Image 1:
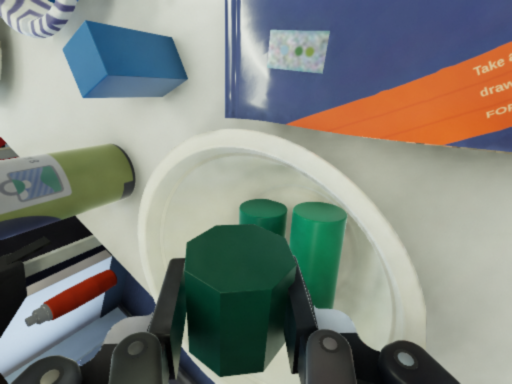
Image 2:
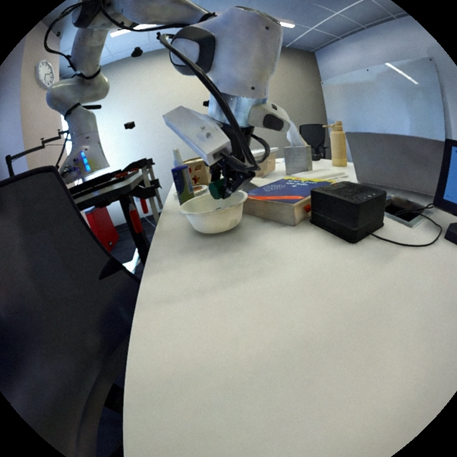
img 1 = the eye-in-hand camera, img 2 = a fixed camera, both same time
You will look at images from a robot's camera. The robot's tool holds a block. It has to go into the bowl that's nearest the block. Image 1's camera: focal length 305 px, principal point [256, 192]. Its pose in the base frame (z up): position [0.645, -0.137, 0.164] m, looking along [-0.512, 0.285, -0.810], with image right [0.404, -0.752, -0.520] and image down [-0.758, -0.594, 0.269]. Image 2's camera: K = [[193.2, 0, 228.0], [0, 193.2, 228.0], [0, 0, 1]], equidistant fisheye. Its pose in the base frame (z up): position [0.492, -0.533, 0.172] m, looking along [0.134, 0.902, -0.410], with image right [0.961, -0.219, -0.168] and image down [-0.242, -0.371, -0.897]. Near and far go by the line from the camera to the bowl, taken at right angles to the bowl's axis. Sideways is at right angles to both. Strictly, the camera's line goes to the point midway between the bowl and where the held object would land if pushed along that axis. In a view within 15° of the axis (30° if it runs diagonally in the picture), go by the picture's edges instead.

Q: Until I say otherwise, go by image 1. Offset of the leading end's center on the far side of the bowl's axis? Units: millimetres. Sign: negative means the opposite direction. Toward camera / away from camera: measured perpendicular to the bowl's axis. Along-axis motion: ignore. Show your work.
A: Image 1: leading end at [265, 269], bowl at [244, 291]
Image 2: leading end at [223, 196], bowl at [212, 200]
Let g be the gap along the axis, d the offset away from image 1's camera, and s the offset downward in image 1
s ≈ -0.3 mm
In image 1 it looks -12.8 mm out along the axis: 0.74 g + 0.67 d = -12.8
In image 2 it looks 24.6 mm across the axis (right is positive): -1.0 d - 0.06 s = 24.6
Solving: g = 5.0 mm, d = -24.6 mm
Final answer: -24.6

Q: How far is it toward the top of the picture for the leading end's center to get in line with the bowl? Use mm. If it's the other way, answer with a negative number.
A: -0.3

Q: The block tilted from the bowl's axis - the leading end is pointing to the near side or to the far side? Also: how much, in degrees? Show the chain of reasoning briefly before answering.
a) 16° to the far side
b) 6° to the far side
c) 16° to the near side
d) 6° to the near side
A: If it were straight, the block would be seen about 43° from end-on
It's seen about 49° from end-on
Its tail end leans 49 - 43 = 6° to the far side, so its leading end points to the near side
Final answer: d
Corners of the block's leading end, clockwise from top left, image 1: [250, 222], [289, 239], [280, 313], [246, 294]
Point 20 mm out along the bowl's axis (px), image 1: [218, 315]
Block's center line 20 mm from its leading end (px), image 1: [236, 296]
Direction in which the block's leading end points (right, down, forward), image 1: [0.59, -0.32, 0.74]
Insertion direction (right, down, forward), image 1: [0.52, -0.27, 0.81]
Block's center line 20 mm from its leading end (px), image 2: [220, 187]
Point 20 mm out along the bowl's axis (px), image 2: [211, 191]
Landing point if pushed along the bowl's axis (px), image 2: [223, 198]
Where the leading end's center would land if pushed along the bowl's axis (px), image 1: [271, 264]
